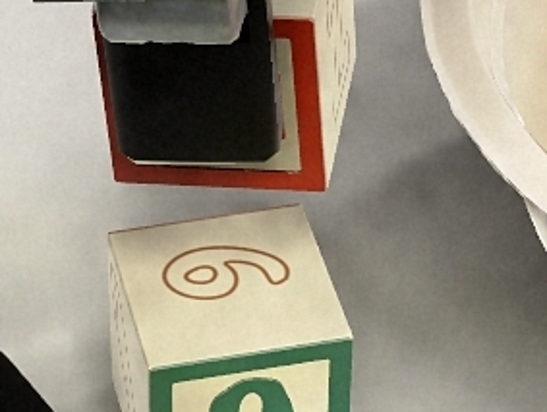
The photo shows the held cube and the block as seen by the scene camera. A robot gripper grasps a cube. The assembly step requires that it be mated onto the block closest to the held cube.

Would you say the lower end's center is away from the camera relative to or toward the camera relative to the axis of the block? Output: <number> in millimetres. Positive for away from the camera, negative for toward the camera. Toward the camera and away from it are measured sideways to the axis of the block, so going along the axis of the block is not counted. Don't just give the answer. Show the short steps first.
Lower end at x=237, y=117, block at x=227, y=283
Gap along the axis ≈ 24.7 mm
Pushed straight on, it lands at x=236, y=250
Its miss has a component of 33.1 px away from the camera
Scale that way ≈ 4.57 px/mm
Offset = 33.1 / 4.57 = 7.2 mm
Final answer: +7.2
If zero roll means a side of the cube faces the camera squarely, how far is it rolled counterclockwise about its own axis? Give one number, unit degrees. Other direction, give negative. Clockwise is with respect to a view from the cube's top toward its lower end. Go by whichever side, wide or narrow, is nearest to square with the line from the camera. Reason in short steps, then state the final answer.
Across its lower end, its midline runs from x=134, y=113 to x=342, y=121
Square to the camera, that would run from x=132, y=128 to x=343, y=106
So it's rolled about 13° clockwise
Final answer: -13
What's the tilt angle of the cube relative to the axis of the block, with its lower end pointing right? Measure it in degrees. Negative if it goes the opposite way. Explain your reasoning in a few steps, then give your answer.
Lower end at x=237, y=117
10 mm back along its center line: x=232, y=61
If it were straight, that would be at x=237, y=60
The difference has a component of 5.9 px left
At about 7.29 px/mm, that's 5.9 / 7.29 = 0.8 mm
Its top leans asin(0.8 / 10) = 5° that way, so its lower end points right
Final answer: +5
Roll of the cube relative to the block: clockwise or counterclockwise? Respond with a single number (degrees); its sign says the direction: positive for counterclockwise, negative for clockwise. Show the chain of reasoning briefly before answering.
Across its lower end, its midline runs from x=134, y=113 to x=342, y=121
Matched to the block, that would run from x=134, y=139 to x=340, y=95
So it's rolled about 22° clockwise
Final answer: -22
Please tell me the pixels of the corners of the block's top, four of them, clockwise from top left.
x=104, y=230, x=302, y=200, x=355, y=338, x=147, y=370
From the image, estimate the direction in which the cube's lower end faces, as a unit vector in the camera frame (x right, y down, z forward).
[0.13, 0.72, 0.68]
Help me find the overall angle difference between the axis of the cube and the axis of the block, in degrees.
5 degrees
